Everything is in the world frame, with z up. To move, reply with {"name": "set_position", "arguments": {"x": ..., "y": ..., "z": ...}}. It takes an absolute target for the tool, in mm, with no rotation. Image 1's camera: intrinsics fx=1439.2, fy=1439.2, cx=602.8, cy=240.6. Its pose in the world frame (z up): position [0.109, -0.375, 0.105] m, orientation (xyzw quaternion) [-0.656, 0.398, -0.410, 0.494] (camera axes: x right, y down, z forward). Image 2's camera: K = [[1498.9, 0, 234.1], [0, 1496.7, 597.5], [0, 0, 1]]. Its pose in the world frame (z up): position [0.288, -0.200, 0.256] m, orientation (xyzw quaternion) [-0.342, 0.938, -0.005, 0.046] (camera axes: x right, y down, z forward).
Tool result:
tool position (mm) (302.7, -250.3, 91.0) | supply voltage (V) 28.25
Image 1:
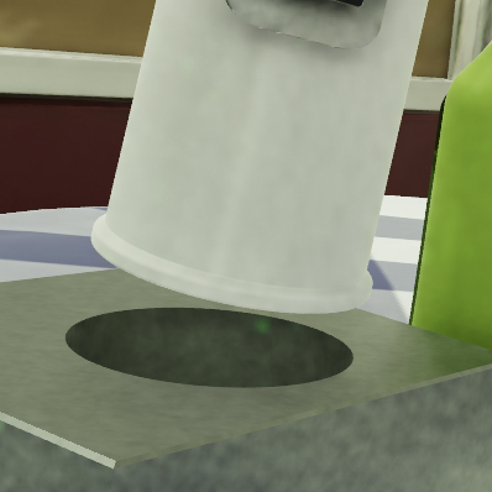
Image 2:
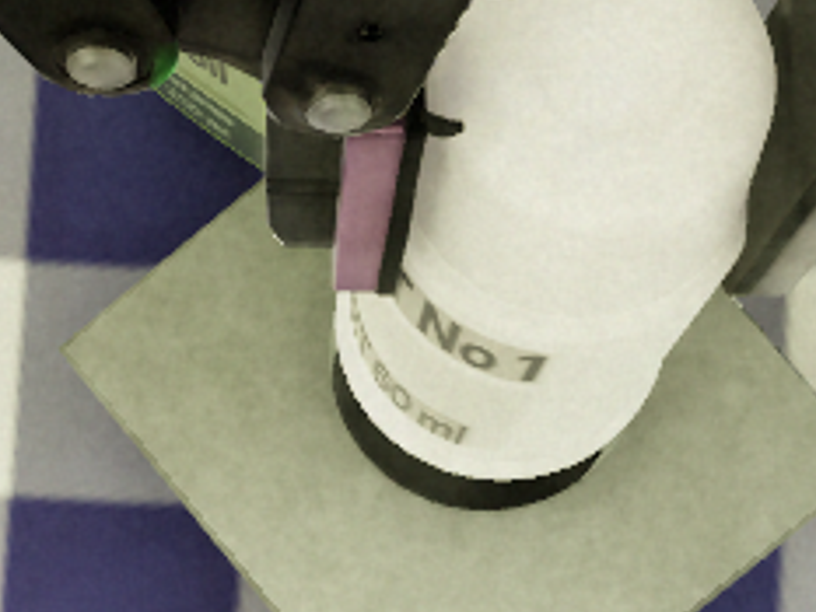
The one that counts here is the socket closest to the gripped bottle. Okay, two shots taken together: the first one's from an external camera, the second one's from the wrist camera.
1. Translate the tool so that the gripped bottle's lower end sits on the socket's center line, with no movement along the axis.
{"name": "set_position", "arguments": {"x": 301.9, "y": -248.4, "z": 91.0}}
